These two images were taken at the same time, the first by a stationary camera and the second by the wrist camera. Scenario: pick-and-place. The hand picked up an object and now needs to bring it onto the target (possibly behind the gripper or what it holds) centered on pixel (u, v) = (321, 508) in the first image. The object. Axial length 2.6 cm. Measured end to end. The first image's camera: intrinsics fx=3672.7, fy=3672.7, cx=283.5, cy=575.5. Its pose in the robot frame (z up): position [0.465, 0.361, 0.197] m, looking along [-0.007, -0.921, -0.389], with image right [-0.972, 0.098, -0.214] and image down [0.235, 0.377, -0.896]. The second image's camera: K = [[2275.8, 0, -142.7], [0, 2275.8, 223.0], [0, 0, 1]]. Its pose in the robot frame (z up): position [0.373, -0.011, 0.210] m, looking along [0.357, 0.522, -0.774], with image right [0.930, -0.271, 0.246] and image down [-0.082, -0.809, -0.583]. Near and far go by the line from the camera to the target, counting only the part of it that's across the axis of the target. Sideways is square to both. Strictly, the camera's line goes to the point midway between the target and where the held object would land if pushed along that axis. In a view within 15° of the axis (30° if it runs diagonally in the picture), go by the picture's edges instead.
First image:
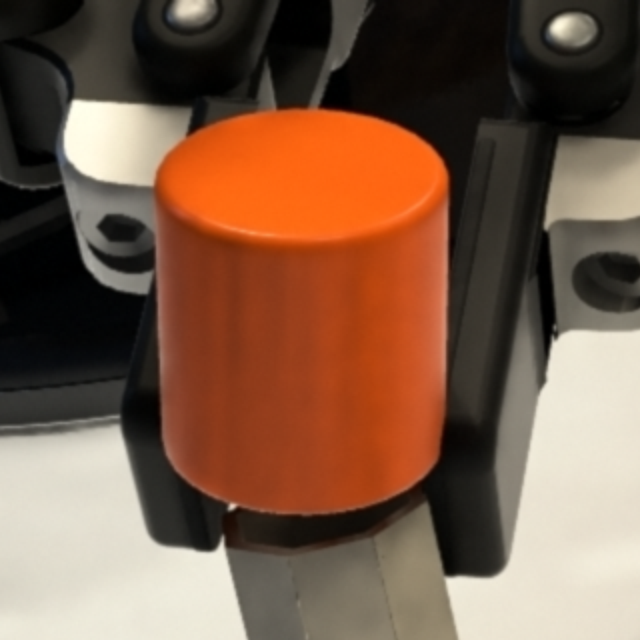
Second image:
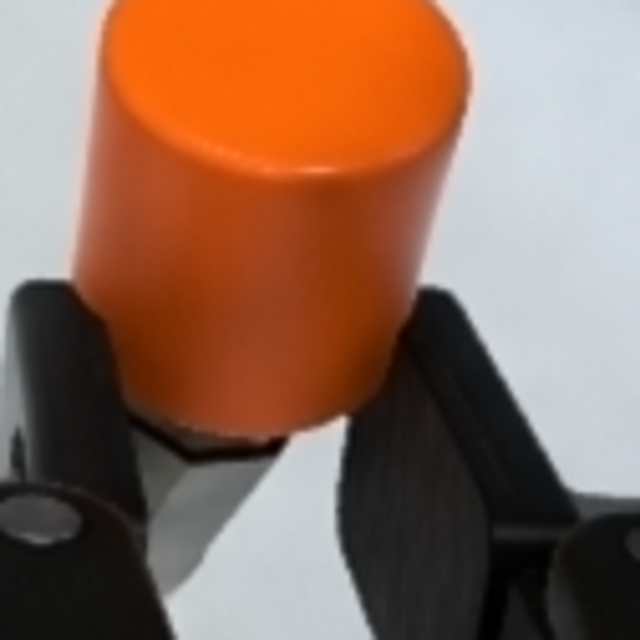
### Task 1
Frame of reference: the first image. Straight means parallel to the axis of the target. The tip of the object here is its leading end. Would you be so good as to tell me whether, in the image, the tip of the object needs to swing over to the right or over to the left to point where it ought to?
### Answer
It needs to swing 11° over to the right.

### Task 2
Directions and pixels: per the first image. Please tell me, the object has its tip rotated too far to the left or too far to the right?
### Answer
Too far to the left.

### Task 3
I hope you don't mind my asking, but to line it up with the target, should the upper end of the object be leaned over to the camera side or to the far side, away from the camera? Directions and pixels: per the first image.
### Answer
Far side

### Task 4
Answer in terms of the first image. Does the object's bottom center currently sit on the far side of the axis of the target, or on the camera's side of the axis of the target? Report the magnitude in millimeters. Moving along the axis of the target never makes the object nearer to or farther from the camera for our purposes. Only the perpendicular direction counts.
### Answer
Far side, 0.2 mm

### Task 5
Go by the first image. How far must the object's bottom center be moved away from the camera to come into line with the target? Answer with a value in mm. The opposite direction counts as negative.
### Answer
-0.2
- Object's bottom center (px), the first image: (303, 443)
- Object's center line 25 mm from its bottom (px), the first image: (301, 186)
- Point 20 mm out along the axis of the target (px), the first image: (272, 295)
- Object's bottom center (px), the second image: (233, 316)
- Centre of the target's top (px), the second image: (199, 359)
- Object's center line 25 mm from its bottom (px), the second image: (283, 61)
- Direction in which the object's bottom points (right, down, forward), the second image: [-0.02, 0.71, 0.71]
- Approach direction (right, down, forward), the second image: [-0.25, 0.58, 0.77]
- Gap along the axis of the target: 6.1 mm
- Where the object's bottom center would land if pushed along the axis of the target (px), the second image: (202, 361)
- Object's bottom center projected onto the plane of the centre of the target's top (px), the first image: (318, 507)

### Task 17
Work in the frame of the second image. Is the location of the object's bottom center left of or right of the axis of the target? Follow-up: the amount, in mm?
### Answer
Right, 0.3 mm

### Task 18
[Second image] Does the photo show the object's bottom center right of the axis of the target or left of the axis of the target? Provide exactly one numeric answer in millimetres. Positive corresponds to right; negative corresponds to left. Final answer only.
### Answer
0.3
